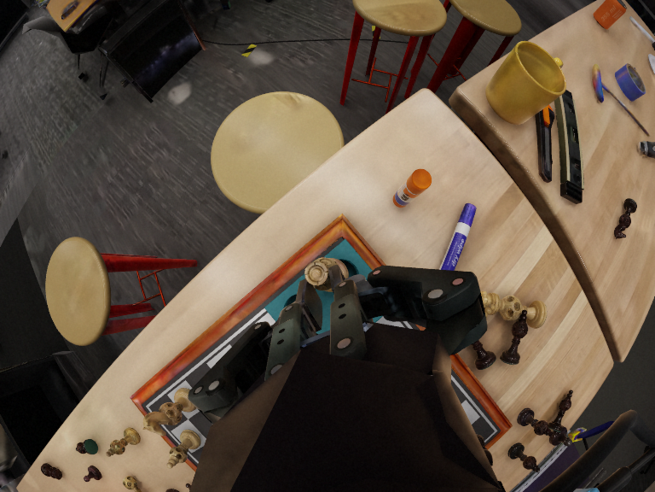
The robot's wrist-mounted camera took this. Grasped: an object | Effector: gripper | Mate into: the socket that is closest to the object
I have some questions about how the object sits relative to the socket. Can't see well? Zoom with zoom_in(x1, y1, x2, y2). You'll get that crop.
zoom_in(290, 220, 400, 330)
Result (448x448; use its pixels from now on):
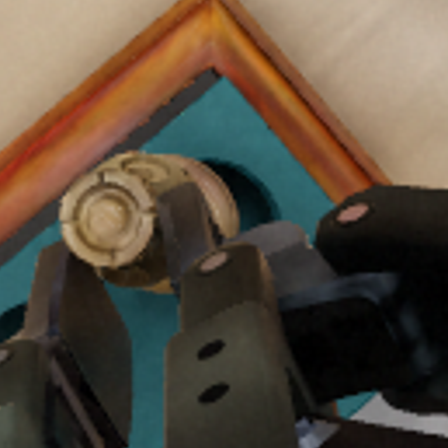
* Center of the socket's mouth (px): [210, 231]
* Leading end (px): [170, 224]
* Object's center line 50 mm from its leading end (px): [131, 217]
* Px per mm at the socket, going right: 4.4
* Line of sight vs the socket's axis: 3 degrees
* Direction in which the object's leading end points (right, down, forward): [0.15, 0.12, 0.98]
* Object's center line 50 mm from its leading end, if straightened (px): [176, 227]
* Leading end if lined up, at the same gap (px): [212, 231]
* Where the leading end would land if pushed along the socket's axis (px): [169, 223]
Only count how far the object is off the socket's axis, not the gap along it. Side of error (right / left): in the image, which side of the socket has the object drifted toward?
Left
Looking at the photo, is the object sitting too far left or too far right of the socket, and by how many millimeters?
Too far left, 9.3 mm
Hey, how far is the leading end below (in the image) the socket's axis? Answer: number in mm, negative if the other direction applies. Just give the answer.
-1.7
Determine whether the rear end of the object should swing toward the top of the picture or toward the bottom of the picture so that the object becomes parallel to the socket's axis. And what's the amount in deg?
Down, 2 degrees
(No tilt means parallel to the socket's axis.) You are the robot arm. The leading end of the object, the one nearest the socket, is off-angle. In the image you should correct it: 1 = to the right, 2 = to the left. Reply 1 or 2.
2
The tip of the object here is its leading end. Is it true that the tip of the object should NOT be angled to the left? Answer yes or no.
no
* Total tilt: 9 degrees
